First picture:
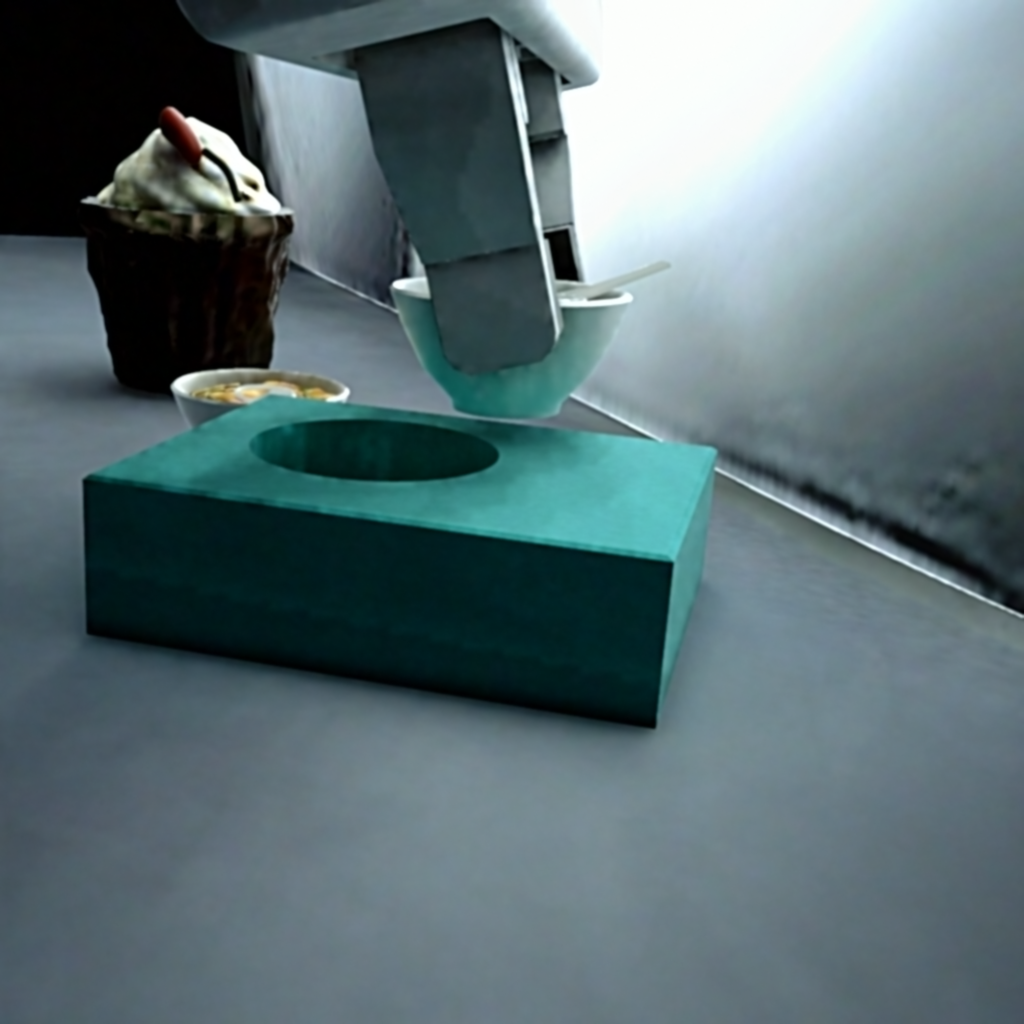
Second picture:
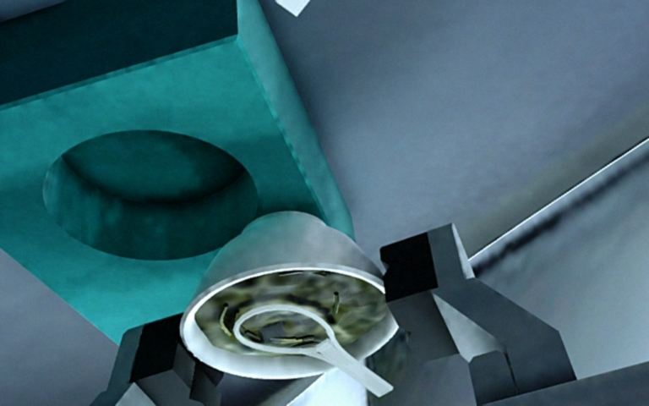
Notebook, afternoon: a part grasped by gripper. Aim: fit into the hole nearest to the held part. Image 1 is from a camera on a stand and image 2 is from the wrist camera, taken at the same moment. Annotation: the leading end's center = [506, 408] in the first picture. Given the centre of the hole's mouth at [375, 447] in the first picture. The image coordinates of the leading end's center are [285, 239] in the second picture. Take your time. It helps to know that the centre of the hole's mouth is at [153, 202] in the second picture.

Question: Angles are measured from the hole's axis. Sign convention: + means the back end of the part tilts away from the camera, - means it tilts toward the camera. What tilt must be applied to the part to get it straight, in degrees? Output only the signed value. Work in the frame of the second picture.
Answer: +2
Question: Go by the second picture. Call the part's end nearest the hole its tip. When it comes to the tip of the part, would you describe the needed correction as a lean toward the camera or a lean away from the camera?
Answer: Toward
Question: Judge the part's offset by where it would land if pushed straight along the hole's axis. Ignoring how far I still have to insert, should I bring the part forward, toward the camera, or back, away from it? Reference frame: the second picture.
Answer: I should bring it forward.
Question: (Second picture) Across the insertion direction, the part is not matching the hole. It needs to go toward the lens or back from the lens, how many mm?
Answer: Toward the lens, 7.6 mm.
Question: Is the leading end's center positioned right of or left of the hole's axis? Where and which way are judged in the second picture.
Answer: Right
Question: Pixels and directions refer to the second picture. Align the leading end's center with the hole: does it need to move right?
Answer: No
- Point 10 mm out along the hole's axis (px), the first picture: [377, 390]
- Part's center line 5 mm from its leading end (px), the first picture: [507, 381]
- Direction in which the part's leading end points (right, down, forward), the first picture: [-0.04, 0.96, 0.27]
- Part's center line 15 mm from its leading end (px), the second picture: [290, 299]
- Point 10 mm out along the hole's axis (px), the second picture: [151, 243]
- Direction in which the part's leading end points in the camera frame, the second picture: [-0.11, -0.76, 0.64]
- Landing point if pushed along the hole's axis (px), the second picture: [283, 223]
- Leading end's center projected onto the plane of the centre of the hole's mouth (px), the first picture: [504, 432]
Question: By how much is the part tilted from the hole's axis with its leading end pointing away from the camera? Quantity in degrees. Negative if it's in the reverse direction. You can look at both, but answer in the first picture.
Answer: -1
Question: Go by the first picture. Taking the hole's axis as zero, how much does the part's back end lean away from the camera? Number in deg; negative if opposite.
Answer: +1
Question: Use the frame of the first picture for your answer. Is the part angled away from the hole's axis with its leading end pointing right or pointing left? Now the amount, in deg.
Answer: 1° right
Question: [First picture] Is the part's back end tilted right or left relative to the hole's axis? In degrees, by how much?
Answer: 1° left
